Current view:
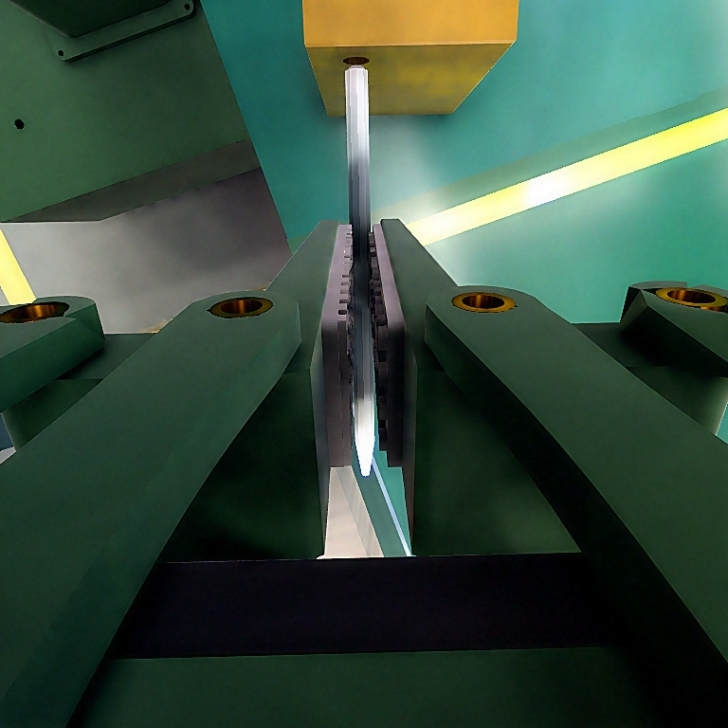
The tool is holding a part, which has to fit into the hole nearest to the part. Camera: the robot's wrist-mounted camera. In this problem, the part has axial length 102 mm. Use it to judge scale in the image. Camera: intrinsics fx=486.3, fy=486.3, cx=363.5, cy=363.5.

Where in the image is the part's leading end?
x=356, y=67
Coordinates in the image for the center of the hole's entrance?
x=356, y=60
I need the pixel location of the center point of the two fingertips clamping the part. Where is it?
x=361, y=269
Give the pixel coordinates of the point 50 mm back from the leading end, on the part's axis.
x=361, y=283
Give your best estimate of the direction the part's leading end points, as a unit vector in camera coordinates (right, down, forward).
[-0.02, -0.98, -0.20]
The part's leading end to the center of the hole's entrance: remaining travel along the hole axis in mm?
3 mm
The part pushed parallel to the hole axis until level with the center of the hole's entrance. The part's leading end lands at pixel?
x=356, y=55
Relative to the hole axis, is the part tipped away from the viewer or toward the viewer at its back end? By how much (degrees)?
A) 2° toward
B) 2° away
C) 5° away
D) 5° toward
D
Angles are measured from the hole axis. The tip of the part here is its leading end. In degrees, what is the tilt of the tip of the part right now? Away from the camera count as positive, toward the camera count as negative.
+5°
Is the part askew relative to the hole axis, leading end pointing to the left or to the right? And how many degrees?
0°
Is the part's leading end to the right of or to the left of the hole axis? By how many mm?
0 mm
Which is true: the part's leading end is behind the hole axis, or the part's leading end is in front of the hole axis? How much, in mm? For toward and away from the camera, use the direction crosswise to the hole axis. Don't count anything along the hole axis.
In front, 4 mm
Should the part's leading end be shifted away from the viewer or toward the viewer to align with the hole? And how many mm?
Away, 4 mm
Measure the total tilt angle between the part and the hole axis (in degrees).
5°
